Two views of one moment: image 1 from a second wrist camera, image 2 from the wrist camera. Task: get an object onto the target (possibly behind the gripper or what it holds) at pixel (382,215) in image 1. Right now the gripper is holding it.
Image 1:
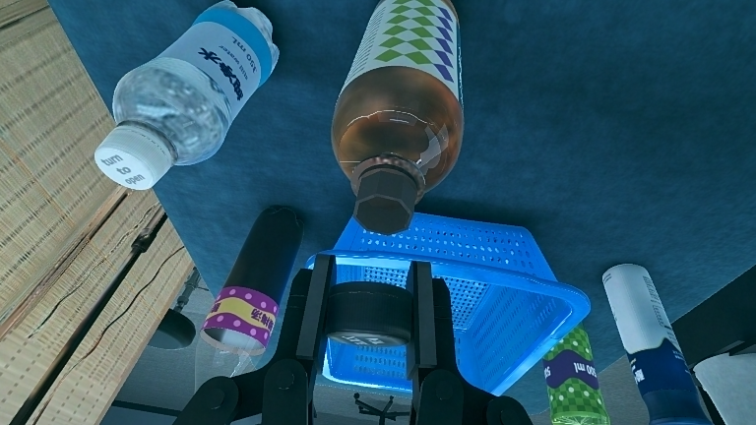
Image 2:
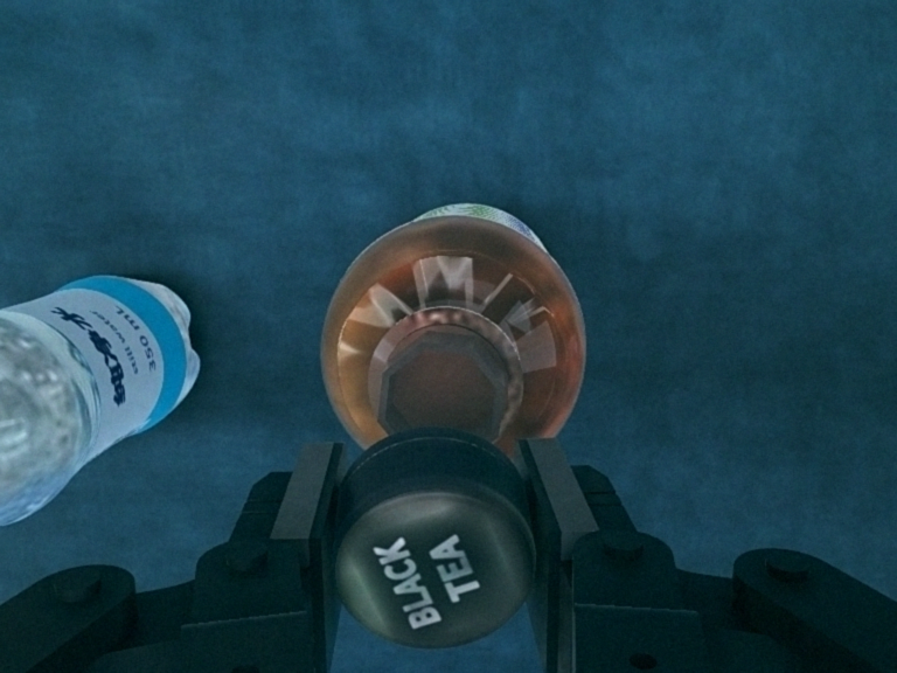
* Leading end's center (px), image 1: [370, 293]
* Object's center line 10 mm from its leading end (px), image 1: [368, 321]
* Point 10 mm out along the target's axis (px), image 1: [379, 235]
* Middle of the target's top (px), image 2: [440, 405]
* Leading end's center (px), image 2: [432, 508]
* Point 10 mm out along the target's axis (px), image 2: [437, 418]
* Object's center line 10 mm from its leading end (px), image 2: [433, 547]
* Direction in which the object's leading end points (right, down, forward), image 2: [-0.04, -0.40, 0.91]
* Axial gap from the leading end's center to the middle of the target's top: 2.96 cm
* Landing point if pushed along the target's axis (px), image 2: [442, 453]
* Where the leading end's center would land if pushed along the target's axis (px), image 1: [381, 231]
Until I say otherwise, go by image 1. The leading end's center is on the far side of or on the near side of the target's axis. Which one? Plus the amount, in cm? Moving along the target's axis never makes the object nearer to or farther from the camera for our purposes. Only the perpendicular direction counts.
0.94 cm to the far side
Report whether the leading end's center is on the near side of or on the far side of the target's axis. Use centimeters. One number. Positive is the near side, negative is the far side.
-0.94
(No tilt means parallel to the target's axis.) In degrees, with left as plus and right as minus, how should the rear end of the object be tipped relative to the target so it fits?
+5°
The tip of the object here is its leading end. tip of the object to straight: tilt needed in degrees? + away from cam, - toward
+14°
